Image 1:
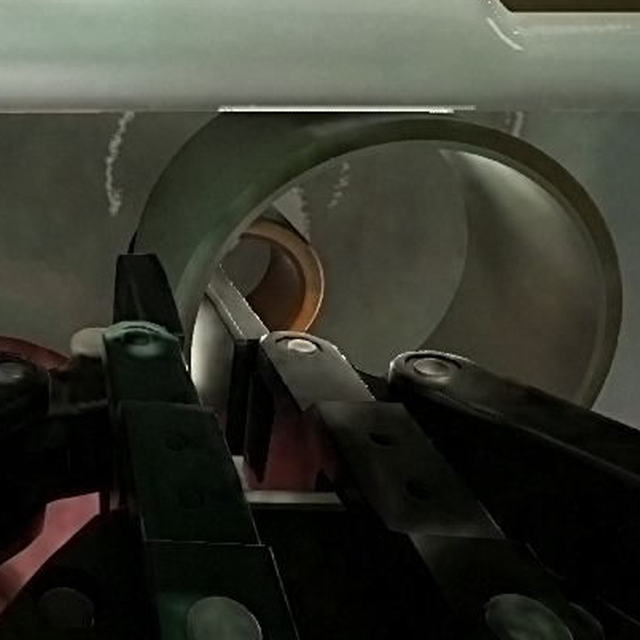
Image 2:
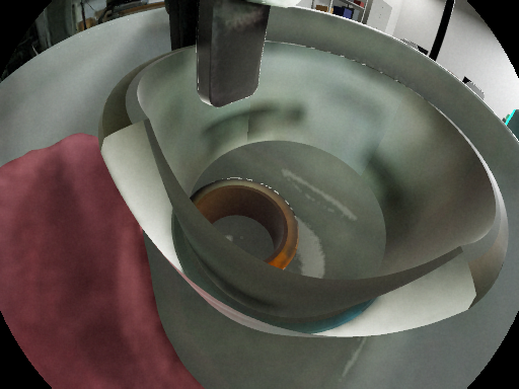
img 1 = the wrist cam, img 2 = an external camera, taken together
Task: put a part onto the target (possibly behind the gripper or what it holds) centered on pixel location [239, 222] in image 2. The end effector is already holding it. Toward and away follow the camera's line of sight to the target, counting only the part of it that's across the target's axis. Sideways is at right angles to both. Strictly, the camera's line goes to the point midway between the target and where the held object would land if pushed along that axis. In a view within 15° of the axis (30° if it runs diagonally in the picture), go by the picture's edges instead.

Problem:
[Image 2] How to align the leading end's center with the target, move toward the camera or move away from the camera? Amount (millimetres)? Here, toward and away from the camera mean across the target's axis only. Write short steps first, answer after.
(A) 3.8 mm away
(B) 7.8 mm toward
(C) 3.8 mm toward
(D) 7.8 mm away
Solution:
Image 2: leading end at (297, 203), target at (239, 222)
Image 1: leading end at (308, 259), target at (232, 294)
Let g be the gap along the axis, d the offset away from image 2's camera, and s the offset to the right in image 2
s ≈ 18.5 mm
In image 2 it looks 6.9 mm out along the axis: 0.46 g + 0.85 d - 0.24 s = 6.9
In image 1 it looks 1.7 mm out along the axis: 0.52 g - 0.84 d + 0.16 s = 1.7
Solving: g = 10.2 mm, d = 7.8 mm
Answer: B
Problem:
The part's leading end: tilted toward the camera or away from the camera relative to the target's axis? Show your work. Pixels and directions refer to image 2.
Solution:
Leading end at (297, 203)
30 mm back along its center line: (325, 132)
If it were straight, that would be at (327, 135)
The difference has a component of 3.7 px away from the camera
At about 2.19 px/mm, that's 3.7 / 2.19 = 1.7 mm
Its rear end leans asin(1.7 / 30) = 3° that way, so its leading end points toward the camera
Answer: Toward
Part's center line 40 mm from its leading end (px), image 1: (379, 335)
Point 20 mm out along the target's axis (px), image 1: (256, 333)
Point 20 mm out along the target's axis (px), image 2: (241, 190)
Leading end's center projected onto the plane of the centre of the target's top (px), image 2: (290, 217)
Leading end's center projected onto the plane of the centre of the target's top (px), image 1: (293, 243)
